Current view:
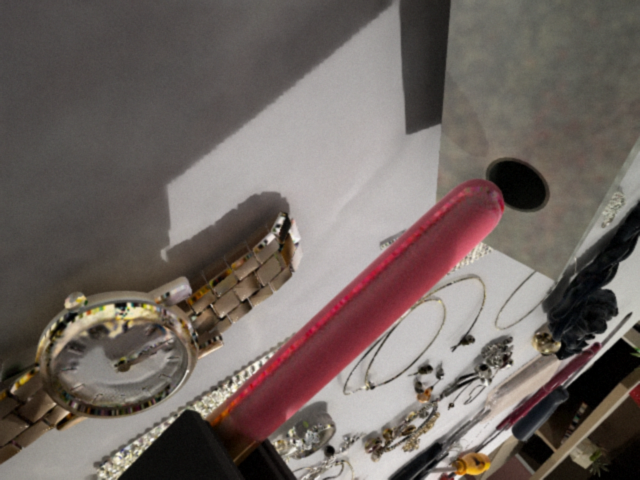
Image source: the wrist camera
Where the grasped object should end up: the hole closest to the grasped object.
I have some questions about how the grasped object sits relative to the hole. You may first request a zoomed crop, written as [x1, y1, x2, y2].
[280, 40, 640, 400]
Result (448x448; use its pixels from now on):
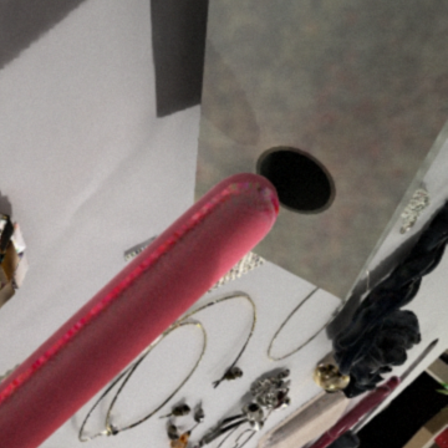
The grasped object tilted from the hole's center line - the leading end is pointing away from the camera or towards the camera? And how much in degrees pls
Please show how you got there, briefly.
If it were straight, the grasped object would be seen about 54° from end-on
It's seen about 70° from end-on
Its back end leans 70 - 54 = 16° away from the camera, so its leading end points towards the camera
Final answer: 16° towards
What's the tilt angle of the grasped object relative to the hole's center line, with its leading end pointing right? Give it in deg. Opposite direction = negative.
+10
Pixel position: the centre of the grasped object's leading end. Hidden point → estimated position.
[268, 183]
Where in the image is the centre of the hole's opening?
[294, 181]
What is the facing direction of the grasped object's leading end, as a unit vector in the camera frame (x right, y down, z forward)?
[0.74, -0.67, 0.02]
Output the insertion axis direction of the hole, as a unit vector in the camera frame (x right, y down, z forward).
[0.63, -0.71, 0.32]
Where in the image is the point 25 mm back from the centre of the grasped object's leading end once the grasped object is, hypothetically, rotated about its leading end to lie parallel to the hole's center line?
[185, 293]
